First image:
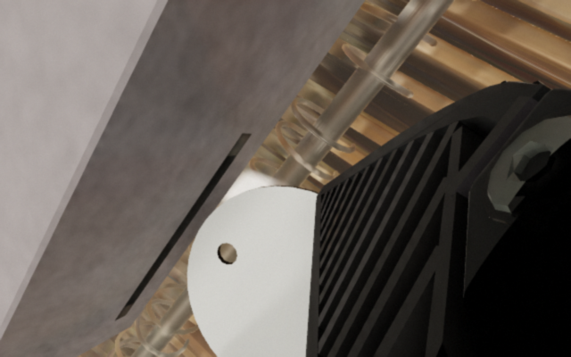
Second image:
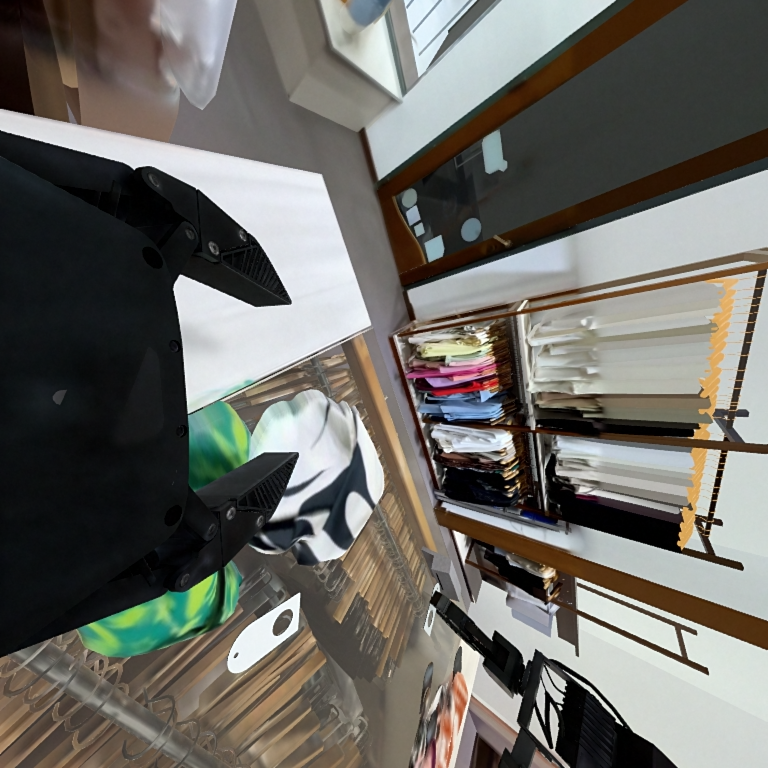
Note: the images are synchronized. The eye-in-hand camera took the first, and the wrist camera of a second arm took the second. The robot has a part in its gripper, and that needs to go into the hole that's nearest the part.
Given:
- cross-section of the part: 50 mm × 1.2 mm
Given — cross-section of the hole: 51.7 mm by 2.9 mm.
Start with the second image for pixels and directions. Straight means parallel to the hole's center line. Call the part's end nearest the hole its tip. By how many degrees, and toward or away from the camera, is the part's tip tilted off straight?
9 degrees, toward the camera.
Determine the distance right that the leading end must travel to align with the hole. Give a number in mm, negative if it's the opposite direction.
1.7
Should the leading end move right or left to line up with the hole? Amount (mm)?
1.7 mm right
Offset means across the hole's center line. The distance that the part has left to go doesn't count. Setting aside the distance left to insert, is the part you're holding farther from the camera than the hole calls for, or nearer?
Farther
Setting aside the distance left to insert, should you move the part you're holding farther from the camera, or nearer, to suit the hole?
Nearer
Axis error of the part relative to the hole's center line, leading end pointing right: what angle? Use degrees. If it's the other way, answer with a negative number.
4
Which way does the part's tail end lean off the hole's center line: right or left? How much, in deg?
4 deg left
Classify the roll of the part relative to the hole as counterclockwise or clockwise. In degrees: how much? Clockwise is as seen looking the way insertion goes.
2 deg clockwise
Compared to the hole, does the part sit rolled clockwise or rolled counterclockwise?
Clockwise
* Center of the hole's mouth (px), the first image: (174, 239)
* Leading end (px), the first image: (199, 230)
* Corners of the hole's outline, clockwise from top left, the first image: (227, 156), (236, 155), (133, 302), (124, 307)
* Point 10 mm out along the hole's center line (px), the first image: (201, 271)
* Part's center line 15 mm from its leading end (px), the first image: (249, 269)
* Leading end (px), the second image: (438, 583)
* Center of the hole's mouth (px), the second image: (439, 581)
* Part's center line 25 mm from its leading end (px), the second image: (435, 596)
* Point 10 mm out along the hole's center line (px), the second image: (438, 586)
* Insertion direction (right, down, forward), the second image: [0.38, -0.44, 0.81]
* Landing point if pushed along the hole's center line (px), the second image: (438, 582)
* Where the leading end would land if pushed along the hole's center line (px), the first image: (193, 222)
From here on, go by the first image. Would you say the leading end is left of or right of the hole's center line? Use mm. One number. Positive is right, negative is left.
5.5
